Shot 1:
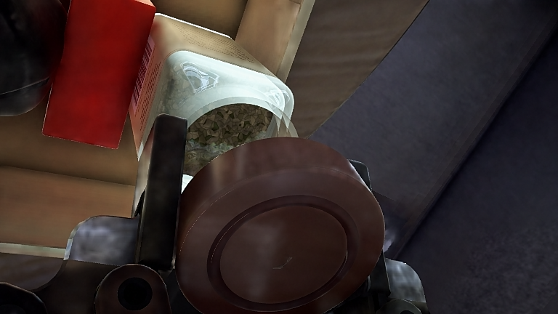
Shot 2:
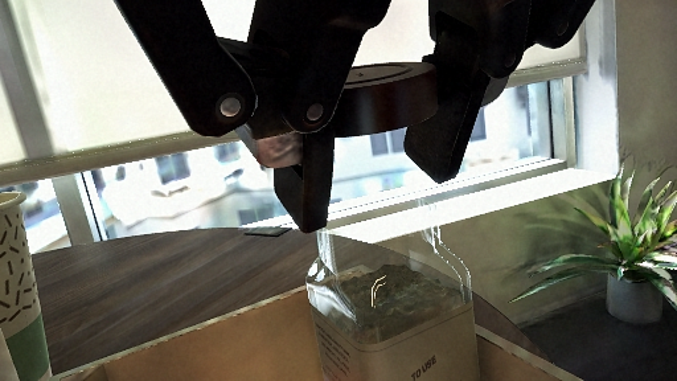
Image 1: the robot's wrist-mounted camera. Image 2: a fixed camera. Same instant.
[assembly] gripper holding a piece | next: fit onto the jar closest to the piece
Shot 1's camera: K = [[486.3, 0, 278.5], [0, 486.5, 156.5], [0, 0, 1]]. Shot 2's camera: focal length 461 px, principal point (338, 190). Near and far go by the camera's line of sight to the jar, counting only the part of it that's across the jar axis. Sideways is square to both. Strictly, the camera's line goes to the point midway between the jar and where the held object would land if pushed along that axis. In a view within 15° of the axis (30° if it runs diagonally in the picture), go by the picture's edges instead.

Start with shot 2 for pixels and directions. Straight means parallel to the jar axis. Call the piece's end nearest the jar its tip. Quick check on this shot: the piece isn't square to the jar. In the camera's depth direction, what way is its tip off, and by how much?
Away from the camera, 8°
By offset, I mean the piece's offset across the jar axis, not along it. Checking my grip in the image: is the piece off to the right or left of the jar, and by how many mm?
Right, 0.7 mm
